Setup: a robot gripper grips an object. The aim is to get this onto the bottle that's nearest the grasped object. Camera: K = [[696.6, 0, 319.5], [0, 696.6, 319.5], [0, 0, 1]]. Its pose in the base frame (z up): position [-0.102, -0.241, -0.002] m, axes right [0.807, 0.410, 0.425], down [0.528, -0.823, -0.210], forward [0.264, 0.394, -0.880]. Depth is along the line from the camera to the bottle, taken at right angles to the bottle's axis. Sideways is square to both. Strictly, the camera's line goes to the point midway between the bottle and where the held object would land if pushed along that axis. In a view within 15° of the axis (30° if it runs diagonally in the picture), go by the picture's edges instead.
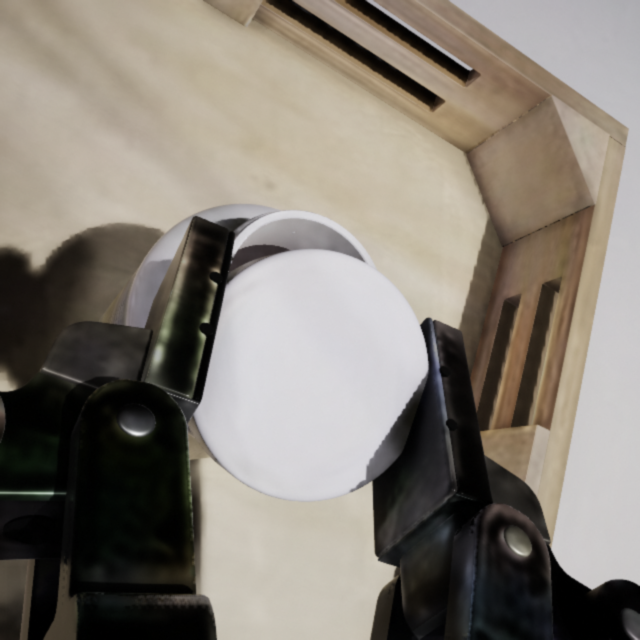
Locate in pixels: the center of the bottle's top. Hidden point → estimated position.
(307, 296)
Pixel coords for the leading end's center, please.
(295, 370)
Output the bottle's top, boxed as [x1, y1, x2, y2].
[217, 208, 387, 388]
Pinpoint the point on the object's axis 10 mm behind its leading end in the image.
(313, 374)
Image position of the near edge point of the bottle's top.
(227, 332)
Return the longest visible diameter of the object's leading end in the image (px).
236
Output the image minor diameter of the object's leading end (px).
224
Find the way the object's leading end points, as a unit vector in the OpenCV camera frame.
[-0.31, 0.01, 0.95]
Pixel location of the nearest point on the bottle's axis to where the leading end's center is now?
(323, 286)
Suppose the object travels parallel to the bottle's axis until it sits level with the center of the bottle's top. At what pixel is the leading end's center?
(279, 376)
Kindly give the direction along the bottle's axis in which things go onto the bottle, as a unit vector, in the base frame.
[0.00, 0.00, -1.00]
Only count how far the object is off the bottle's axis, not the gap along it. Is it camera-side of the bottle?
Yes.
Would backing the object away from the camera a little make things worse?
No
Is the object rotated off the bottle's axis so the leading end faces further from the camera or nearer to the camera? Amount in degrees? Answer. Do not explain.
11.5° further
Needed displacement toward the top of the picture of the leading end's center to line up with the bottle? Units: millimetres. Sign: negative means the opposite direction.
+11.0
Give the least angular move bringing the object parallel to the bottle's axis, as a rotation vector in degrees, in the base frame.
[-14, 0, 0]
